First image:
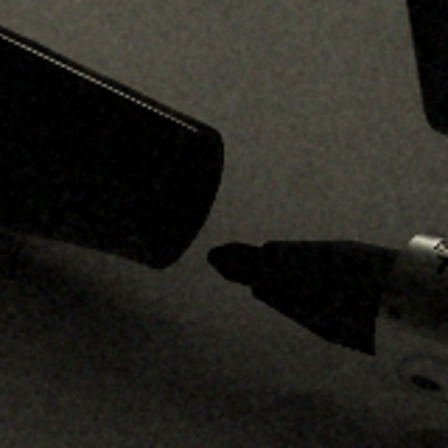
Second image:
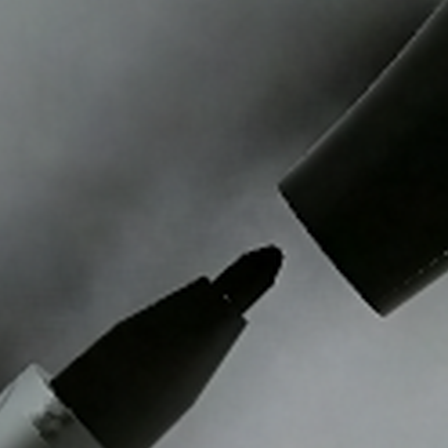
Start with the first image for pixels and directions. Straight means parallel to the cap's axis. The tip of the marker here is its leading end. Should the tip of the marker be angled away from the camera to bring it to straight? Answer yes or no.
no

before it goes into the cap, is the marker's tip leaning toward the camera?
no

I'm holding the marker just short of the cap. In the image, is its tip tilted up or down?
Down

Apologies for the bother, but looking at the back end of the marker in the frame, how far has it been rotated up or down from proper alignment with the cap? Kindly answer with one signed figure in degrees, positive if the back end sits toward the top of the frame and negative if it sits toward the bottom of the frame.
+8°

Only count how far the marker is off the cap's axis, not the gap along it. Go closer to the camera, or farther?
Closer.

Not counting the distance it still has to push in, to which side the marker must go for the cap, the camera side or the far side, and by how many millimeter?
To the camera side, 2.5 mm.

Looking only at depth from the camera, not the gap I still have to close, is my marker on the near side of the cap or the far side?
It's on the far side.

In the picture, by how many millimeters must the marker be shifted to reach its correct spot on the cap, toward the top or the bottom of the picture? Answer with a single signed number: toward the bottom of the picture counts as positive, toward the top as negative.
-4.2 mm

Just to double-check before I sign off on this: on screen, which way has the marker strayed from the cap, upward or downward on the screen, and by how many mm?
Downward, 4.2 mm

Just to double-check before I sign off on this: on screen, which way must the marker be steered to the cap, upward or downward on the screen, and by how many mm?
Upward, 4.2 mm
